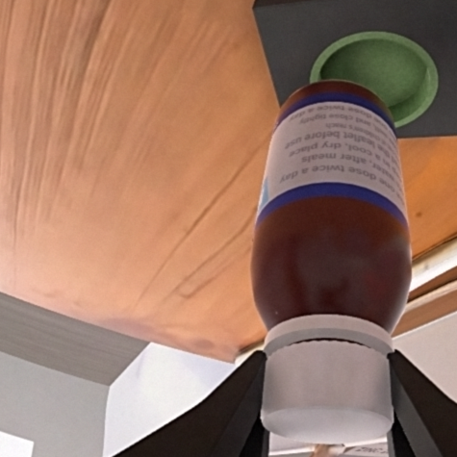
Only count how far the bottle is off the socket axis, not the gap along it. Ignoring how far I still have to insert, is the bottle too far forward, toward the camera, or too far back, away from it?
It's too far forward.
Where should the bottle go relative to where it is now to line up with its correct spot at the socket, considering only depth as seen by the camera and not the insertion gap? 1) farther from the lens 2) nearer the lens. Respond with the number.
1
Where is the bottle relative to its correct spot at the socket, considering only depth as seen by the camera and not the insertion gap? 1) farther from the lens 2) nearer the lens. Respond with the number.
2
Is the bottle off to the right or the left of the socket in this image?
The left
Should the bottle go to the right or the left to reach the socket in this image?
The right
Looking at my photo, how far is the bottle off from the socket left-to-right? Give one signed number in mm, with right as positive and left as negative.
-16 mm
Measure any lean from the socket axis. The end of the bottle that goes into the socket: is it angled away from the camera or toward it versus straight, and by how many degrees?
Away from the camera, 8°
